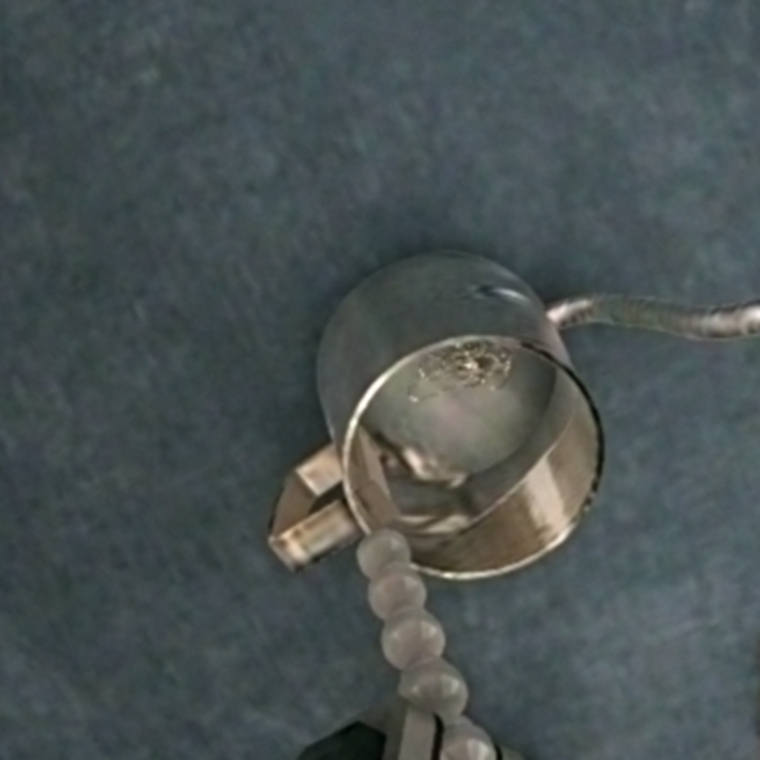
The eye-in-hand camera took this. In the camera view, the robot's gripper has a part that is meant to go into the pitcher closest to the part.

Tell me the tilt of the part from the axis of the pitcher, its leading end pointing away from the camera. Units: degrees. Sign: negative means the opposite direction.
1.1

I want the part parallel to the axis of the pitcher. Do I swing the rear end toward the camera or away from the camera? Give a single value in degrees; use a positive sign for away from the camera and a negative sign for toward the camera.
1.1

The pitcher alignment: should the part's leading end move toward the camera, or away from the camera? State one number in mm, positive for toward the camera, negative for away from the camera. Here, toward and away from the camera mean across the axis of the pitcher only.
2

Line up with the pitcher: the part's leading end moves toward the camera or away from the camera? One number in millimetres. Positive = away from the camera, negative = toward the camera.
-2

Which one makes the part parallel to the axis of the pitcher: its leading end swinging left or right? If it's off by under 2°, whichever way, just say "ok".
right

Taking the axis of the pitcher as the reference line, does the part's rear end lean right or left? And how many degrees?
right, 6.3°
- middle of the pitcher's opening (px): (476,464)
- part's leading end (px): (382,550)
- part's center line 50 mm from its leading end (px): (433,691)
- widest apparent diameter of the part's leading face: 52 px
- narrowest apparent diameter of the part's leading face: 45 px
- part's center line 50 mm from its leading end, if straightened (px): (401,705)
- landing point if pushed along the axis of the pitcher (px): (375,495)
